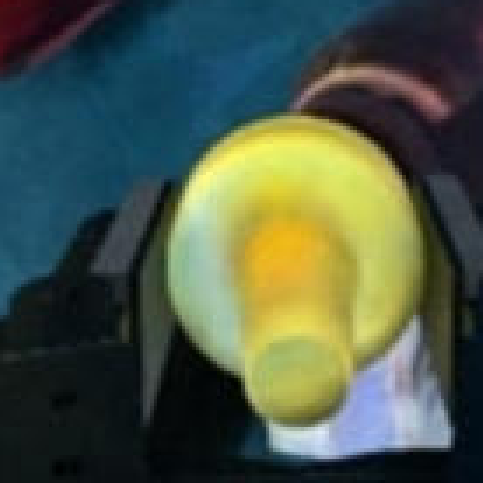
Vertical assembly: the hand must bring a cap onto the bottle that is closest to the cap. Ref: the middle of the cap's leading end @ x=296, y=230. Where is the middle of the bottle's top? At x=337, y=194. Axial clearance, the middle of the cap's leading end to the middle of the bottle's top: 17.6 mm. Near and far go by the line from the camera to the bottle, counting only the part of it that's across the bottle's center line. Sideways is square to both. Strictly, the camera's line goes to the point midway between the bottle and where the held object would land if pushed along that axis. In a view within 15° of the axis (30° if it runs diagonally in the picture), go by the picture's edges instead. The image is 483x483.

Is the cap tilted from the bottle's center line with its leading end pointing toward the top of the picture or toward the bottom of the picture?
up
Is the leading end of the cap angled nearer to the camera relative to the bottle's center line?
no
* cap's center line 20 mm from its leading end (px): x=297, y=286
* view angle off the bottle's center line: 31 degrees
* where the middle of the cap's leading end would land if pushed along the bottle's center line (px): x=336, y=194
